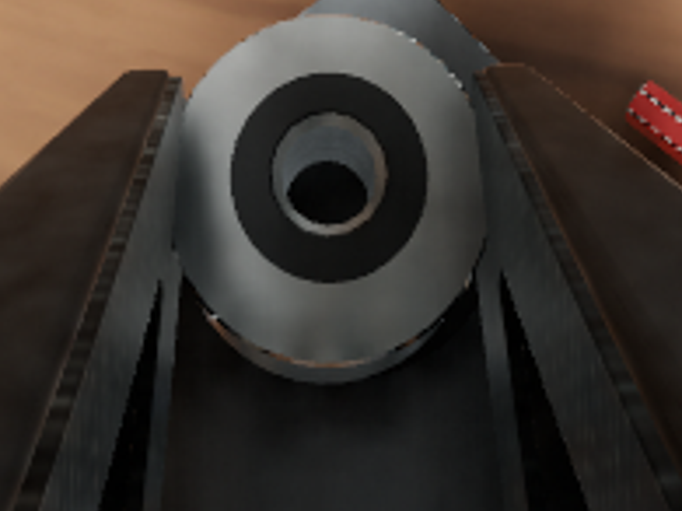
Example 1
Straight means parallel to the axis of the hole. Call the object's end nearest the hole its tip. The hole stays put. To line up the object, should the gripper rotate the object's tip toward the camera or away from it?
Rotate the tip 6° toward the camera.

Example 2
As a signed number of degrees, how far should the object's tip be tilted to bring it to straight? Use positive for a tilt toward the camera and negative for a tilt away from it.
+6°

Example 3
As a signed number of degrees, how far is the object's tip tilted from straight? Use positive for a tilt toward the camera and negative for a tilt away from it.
-6°

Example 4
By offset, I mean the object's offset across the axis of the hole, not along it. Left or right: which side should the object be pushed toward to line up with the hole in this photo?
right

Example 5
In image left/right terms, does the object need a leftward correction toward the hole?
No

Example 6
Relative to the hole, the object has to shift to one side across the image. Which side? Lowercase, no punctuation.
right

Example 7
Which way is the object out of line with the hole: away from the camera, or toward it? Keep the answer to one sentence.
It is out of line toward the camera.

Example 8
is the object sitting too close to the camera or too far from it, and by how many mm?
too close to the camera, 1.4 mm

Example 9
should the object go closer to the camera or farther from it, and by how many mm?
farther from the camera, 1.4 mm

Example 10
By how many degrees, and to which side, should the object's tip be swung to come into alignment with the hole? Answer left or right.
4 degrees, right

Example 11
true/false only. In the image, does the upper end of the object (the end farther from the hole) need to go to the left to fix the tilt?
true

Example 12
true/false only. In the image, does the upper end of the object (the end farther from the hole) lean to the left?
false
